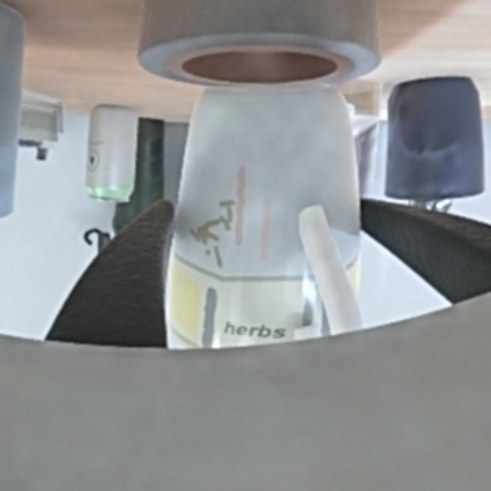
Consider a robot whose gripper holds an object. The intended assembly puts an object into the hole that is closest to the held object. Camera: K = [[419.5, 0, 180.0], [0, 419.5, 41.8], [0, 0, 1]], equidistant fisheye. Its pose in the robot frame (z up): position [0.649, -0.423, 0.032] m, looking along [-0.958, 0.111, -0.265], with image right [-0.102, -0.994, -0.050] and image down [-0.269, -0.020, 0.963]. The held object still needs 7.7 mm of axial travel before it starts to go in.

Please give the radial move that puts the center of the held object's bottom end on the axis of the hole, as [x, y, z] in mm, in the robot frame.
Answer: [-7.7, 3.5, 0.0]

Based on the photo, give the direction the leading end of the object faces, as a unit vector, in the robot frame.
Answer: [0.20, 0.03, -0.98]

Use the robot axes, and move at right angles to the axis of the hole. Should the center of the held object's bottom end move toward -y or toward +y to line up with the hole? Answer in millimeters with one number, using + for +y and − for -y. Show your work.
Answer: Move to the right ≈ -4.2 mm, along [0.09, -1.00, 0.00]
Move away from the viewer ≈ 7.3 mm, along [-1.00, -0.09, 0.00]
y: -4.2 × -1.0 + 7.3 × -0.09 = 3.5 mm
Answer: 3.5

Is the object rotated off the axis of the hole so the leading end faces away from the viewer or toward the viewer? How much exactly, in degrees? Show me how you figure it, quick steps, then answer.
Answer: If it were straight, the object would be seen about 81° from end-on
It's seen about 92° from end-on
Its tail end leans 92 - 81 = 11° away from the viewer, so its leading end points toward the viewer
Answer: Toward, 11°

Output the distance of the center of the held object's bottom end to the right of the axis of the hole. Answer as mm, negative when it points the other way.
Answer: 4.2

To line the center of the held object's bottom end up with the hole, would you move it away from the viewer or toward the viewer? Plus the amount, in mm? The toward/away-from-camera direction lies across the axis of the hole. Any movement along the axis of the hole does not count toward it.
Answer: Hard to tell from this view: probably between 2.0 mm away and 15.0 mm away. A closer look or another angle would help.

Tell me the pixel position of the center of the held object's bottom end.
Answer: (271, 87)

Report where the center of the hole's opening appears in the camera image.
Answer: (259, 69)

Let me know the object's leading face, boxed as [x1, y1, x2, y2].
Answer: [202, 85, 339, 91]

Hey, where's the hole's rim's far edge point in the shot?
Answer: (260, 83)

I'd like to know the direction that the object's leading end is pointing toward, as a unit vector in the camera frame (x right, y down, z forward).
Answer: [0.00, -1.00, 0.07]

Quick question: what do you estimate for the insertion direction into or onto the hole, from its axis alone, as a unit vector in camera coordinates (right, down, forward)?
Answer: [0.05, -0.96, 0.27]

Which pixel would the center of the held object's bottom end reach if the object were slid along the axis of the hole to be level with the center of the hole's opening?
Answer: (271, 65)

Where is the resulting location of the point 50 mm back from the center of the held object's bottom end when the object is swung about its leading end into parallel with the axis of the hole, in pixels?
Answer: (266, 234)
